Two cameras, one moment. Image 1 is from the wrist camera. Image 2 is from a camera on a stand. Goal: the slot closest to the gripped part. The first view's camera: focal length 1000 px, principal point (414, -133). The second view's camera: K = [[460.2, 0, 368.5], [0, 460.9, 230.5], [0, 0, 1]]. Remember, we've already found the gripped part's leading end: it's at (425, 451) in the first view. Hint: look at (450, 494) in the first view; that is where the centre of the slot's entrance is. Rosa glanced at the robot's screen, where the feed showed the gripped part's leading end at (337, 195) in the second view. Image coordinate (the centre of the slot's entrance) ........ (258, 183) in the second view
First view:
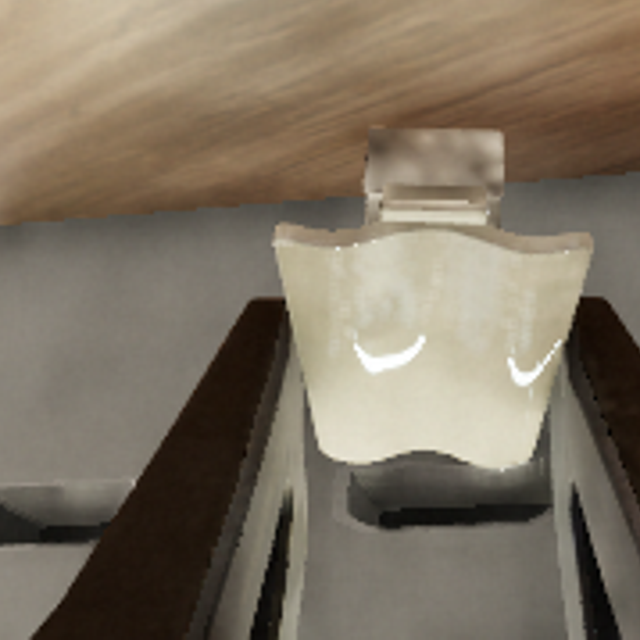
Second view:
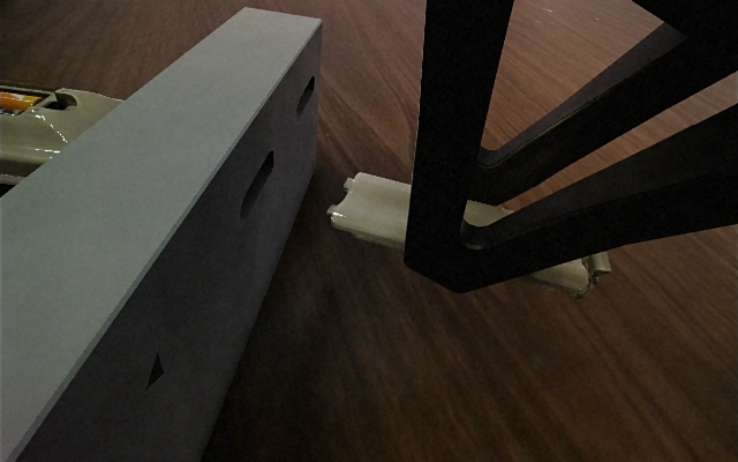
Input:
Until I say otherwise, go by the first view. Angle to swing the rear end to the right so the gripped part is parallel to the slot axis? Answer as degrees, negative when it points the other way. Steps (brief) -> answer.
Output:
Leading end at (425, 451)
50 mm back along its center line: (432, 262)
If it were straight, that would be at (327, 268)
The difference has a component of 103.1 px to the right
At about 12.7 px/mm, that's 103.1 / 12.7 = 8.1 mm
Its rear end leans asin(8.1 / 50) = 9° that way, so its leading end points to the left
So: -9
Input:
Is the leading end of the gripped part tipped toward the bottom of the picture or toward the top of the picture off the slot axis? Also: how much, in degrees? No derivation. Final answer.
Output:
0 degrees
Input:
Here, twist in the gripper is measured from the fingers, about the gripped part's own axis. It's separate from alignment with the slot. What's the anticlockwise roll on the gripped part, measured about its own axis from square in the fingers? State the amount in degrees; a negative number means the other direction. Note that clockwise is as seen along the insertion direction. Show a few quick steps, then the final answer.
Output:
Across its leading end, its midline runs from (353, 448) to (497, 453)
Square in the fingers, that would run from (353, 451) to (497, 451)
So it's rolled about 2° clockwise
So: -2
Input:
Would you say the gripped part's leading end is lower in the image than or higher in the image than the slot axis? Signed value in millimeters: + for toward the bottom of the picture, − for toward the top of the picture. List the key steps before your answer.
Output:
Leading end at (425, 451), slot at (450, 494)
Gap along the axis ≈ 19.1 mm
Pushed straight in, it lands at (448, 494)
Its miss has a component of 0.3 px toward the bottom of the picture
Scale that way ≈ 9.12 px/mm
Offset = 0.3 / 9.12 = 0.0 mm
So: 0.0
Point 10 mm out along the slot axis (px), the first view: (439, 472)
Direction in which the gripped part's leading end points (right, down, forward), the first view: [0.00, 0.71, 0.71]
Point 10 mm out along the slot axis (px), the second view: (299, 190)
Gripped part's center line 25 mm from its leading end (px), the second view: (440, 223)
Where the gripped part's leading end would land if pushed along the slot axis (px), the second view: (258, 183)
